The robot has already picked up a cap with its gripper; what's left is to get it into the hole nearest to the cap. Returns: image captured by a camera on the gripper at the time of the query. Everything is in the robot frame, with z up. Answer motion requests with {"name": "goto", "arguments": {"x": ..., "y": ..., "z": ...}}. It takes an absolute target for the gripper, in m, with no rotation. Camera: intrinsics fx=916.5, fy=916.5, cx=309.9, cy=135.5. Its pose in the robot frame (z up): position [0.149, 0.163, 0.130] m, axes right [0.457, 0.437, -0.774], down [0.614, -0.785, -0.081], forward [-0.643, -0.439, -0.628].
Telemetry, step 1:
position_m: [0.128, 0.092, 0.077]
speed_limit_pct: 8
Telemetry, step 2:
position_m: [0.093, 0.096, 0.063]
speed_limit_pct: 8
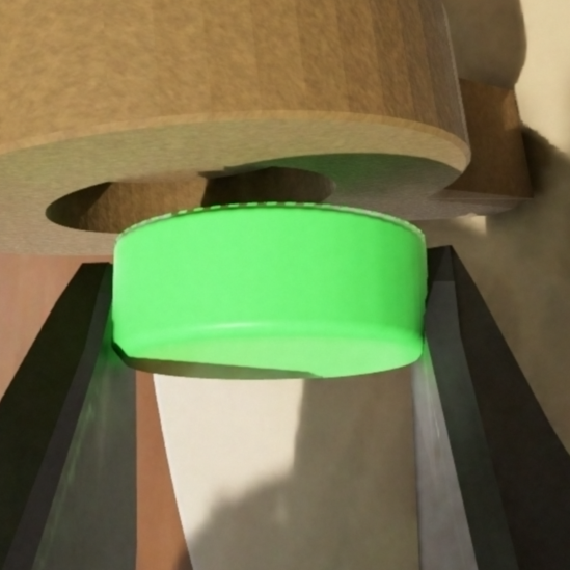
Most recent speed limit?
8%

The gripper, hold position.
{"name": "goto", "arguments": {"x": 0.093, "y": 0.096, "z": 0.063}}

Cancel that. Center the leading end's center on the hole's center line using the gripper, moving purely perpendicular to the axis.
{"name": "goto", "arguments": {"x": 0.085, "y": 0.085, "z": 0.064}}
